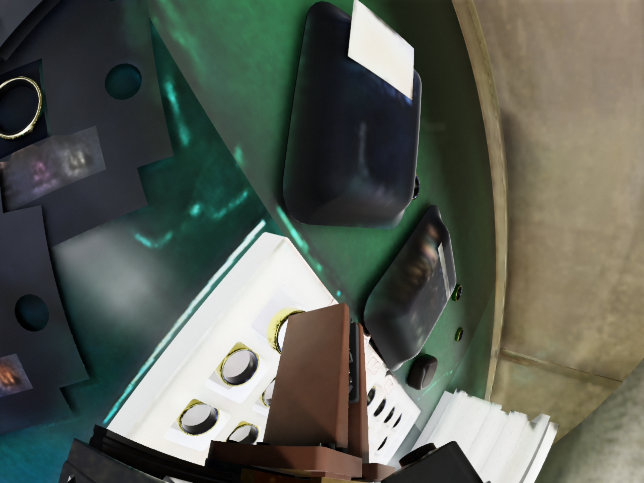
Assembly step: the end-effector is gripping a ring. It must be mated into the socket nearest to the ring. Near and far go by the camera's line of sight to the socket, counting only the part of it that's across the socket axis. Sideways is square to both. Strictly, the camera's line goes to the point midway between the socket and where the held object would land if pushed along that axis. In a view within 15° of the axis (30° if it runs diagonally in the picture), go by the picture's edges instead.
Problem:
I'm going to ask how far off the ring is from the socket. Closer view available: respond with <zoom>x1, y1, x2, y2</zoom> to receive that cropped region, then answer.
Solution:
<zoom>180, 250, 330, 400</zoom>
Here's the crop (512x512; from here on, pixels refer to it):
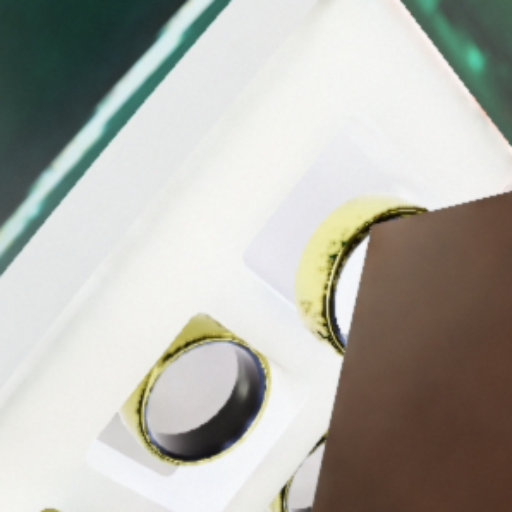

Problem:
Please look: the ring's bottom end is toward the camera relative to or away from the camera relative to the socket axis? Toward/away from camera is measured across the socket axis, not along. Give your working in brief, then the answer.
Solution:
Leading end at x=361, y=270, socket at x=350, y=233
Gap along the axis ≈ 8.2 mm
Pushed straight in, it lands at x=326, y=249
Its miss has a component of 12.9 px toward the camera
Scale that way ≈ 5.01 px/mm
Offset = 12.9 / 5.01 = 2.6 mm
Final answer: Toward

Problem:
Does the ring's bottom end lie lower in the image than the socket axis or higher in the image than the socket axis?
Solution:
Lower
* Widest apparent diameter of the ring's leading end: 166 px
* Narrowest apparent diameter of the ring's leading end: 120 px
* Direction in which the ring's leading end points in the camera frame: [-0.70, -0.13, 0.70]
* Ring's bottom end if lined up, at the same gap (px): x=385, y=253
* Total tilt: 2 deg
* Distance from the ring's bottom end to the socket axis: 4.6 mm
